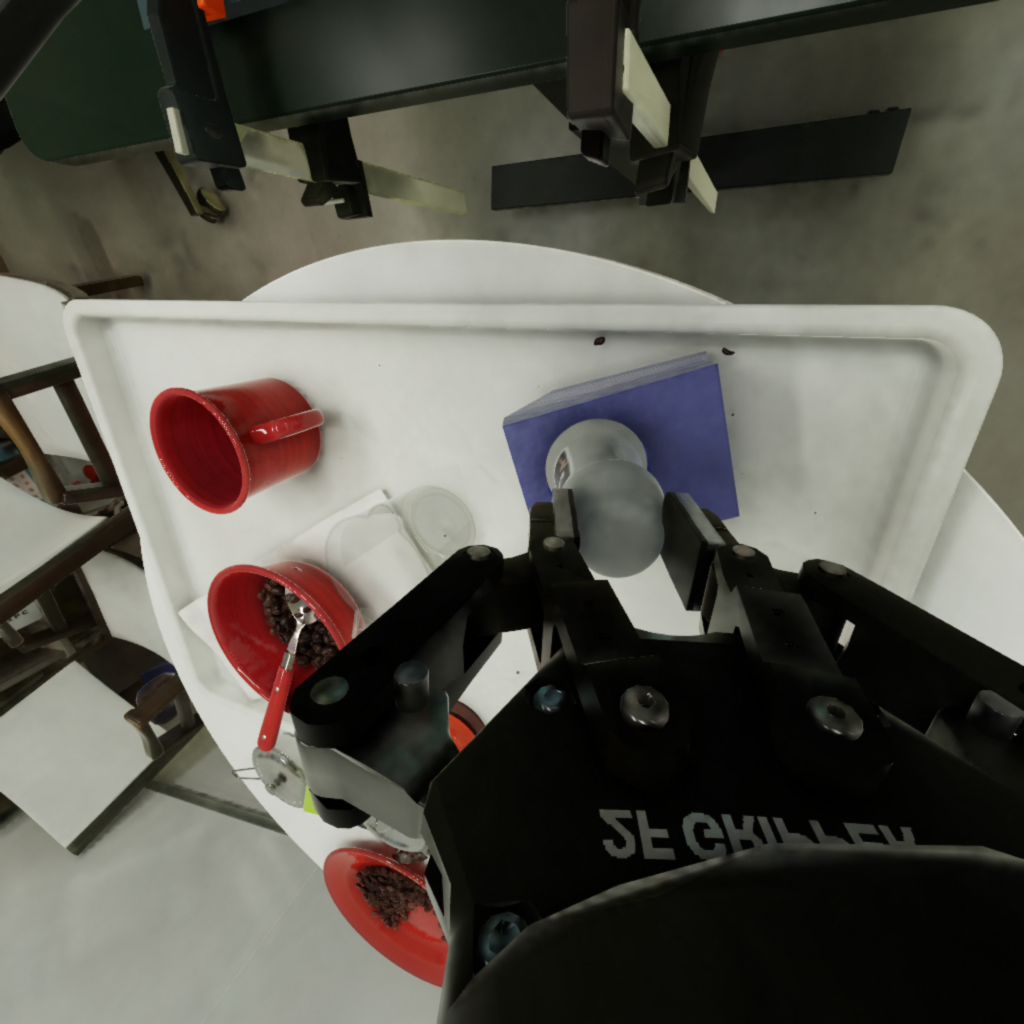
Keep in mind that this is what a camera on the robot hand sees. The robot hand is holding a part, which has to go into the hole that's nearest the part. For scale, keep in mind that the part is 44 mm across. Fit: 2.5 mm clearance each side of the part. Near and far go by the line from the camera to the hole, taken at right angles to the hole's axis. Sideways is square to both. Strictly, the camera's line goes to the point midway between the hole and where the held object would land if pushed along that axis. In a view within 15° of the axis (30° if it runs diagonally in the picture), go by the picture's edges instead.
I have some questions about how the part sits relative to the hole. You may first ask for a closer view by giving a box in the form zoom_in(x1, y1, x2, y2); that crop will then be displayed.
zoom_in(470, 350, 690, 570)
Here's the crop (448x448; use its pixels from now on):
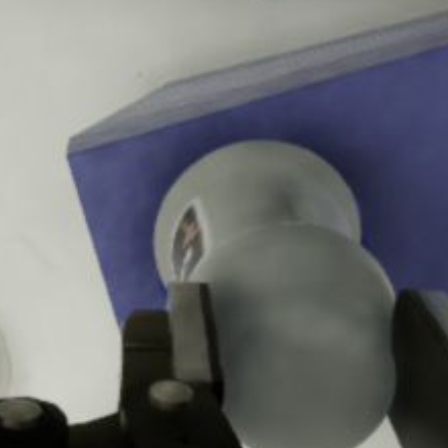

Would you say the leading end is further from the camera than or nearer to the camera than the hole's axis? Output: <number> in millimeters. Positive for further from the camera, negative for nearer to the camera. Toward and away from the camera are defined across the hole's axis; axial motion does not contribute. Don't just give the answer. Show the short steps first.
Leading end at (255, 238), hole at (260, 253)
Gap along the axis ≈ 11.1 mm
Pushed straight in, it lands at (248, 224)
Its miss has a component of 31.3 px nearer to the camera
Scale that way ≈ 4.16 px/mm
Offset = 31.3 / 4.16 = 7.5 mm
So: -7.5

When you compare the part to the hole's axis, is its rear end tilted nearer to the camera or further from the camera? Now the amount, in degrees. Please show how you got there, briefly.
If it were straight, the part would be seen about 18° from end-on
It's seen about 21° from end-on
Its rear end leans 21 - 18 = 3° further from the camera, so its leading end points nearer to the camera
So: 3° further

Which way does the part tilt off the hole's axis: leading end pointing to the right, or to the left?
Right

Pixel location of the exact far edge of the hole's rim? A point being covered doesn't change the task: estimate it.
(304, 341)

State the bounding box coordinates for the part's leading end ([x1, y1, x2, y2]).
[154, 139, 358, 329]

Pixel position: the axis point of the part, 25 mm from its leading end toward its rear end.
(270, 282)

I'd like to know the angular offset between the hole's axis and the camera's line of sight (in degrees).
19

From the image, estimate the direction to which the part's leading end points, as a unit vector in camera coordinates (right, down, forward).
[0.04, -0.43, 0.90]

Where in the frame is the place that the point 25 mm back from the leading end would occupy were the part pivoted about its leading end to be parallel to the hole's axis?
(273, 273)

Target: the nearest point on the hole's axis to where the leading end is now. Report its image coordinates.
(267, 268)
